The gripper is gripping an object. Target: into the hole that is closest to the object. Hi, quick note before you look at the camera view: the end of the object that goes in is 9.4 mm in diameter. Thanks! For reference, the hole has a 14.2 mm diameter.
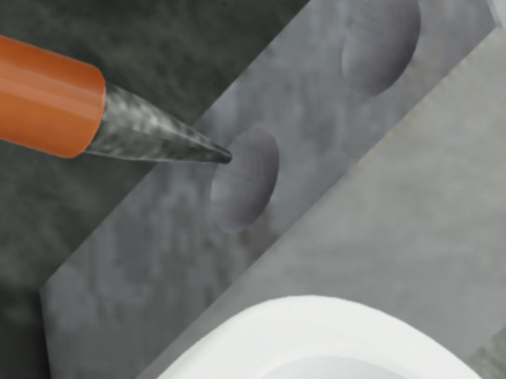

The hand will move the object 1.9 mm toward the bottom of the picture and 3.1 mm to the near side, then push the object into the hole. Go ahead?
No. Swing the object's rear end 2.7° toward the top of the picture and 2.4° to the near side, pivoting on its leading end. Then make that move, and push it straight in.

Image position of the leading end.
(230, 158)

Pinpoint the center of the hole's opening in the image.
(244, 179)

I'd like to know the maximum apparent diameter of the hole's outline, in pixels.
111

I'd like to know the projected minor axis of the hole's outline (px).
61

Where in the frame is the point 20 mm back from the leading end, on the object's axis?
(97, 117)

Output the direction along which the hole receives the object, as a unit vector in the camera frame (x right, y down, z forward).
[0.78, 0.31, 0.54]

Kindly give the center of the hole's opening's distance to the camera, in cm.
24.3 cm

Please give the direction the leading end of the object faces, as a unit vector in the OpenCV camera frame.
[0.82, 0.27, 0.51]

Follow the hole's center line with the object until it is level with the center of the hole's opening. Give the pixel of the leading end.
(237, 161)

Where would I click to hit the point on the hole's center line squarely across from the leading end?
(237, 177)
